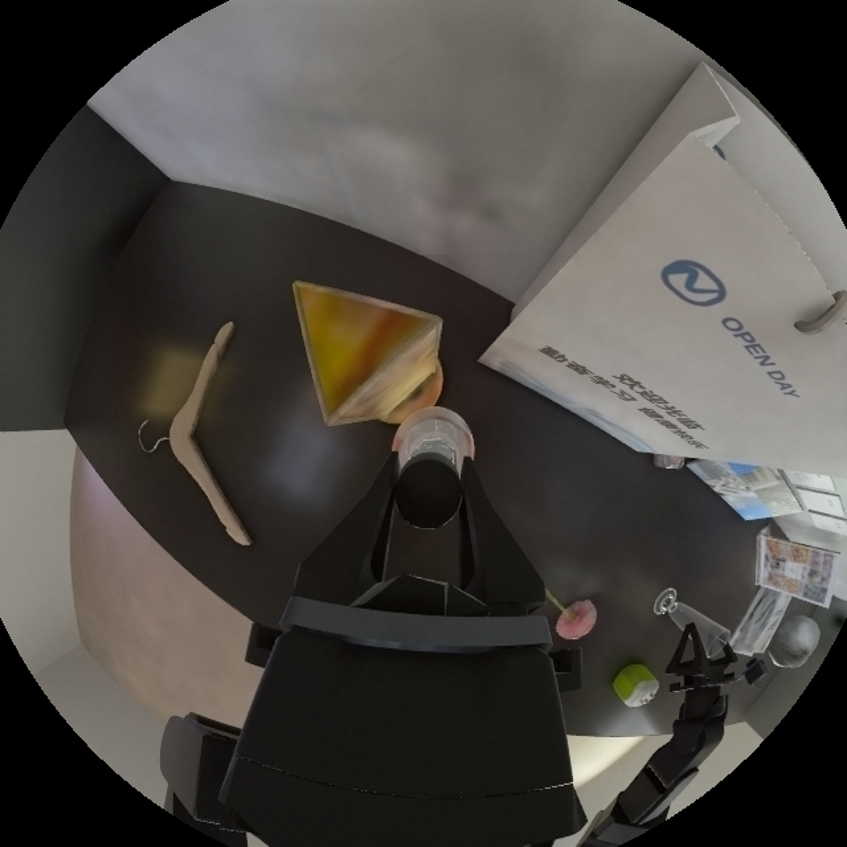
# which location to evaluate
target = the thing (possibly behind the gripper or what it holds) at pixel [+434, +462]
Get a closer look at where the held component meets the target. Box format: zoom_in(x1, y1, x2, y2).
zoom_in(360, 400, 500, 540)
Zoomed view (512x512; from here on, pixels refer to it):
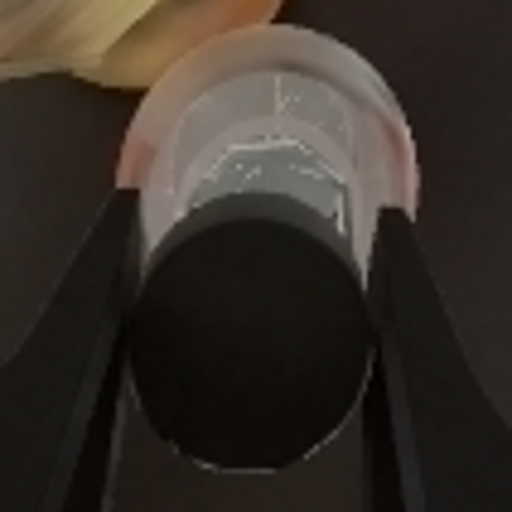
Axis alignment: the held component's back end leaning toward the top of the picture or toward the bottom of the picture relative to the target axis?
Down
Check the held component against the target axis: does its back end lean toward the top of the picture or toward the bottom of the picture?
Down
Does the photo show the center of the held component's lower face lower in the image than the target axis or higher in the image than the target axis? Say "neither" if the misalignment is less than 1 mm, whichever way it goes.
Lower
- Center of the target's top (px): (270,229)
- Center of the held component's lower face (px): (250,314)
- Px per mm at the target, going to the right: 6.4
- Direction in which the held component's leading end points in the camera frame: [0.03, -0.11, 0.99]
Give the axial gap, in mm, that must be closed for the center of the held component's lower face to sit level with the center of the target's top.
Hard to tell from nearly end-on: about 16 to 35 mm. A side view would help.
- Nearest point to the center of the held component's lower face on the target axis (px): (273,262)
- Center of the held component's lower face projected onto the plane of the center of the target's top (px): (251,273)
